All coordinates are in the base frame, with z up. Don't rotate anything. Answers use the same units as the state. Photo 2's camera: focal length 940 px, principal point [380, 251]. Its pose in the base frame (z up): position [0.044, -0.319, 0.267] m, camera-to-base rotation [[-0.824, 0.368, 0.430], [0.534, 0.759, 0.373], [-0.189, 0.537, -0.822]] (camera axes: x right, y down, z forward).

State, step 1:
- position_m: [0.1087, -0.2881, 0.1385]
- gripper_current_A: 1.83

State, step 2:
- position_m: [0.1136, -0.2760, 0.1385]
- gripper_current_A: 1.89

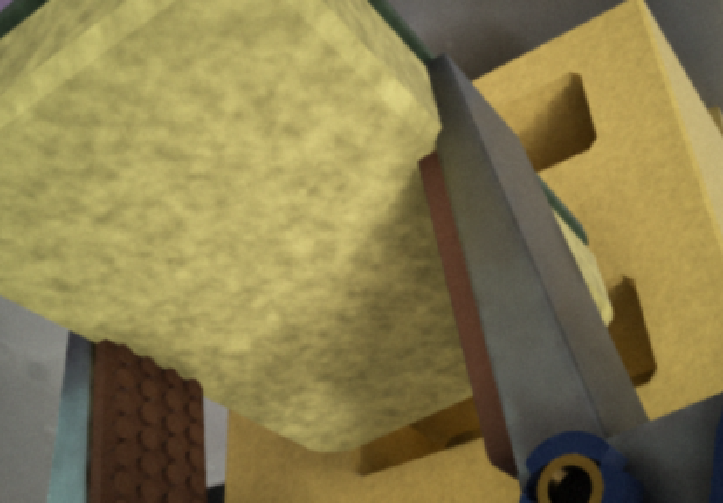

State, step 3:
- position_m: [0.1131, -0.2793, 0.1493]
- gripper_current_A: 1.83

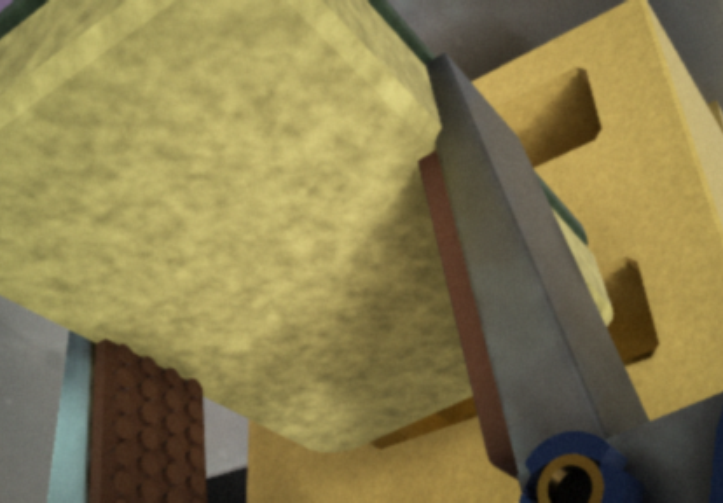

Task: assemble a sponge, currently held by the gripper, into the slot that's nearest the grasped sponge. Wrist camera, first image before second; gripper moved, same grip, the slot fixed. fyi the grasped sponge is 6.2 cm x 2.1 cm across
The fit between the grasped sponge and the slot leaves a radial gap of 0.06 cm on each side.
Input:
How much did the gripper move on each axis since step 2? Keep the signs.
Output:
[-0.0005, -0.0033, 0.0108]
